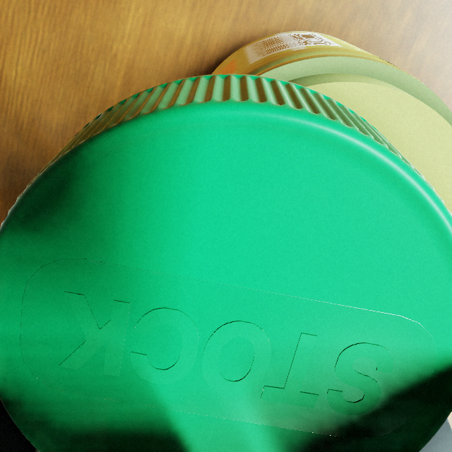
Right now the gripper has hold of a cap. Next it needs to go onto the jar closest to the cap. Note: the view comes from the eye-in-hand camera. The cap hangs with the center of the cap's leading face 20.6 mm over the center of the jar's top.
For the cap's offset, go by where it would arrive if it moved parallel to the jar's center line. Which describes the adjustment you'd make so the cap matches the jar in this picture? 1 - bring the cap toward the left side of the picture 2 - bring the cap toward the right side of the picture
2
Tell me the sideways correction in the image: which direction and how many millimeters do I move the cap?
Right, 20.5 mm
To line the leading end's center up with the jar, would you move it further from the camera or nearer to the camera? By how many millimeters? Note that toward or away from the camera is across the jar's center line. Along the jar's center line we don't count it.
5.7 mm further
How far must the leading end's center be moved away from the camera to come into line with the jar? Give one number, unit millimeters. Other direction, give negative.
5.7
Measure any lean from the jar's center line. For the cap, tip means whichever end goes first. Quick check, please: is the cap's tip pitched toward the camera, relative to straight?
No
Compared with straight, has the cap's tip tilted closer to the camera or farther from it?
Farther from the camera.
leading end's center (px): (228, 282)
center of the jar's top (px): (332, 231)
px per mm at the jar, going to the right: 5.0
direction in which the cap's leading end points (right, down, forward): [0.00, -0.39, 0.92]
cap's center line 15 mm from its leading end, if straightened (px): (229, 337)
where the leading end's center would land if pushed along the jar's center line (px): (227, 229)
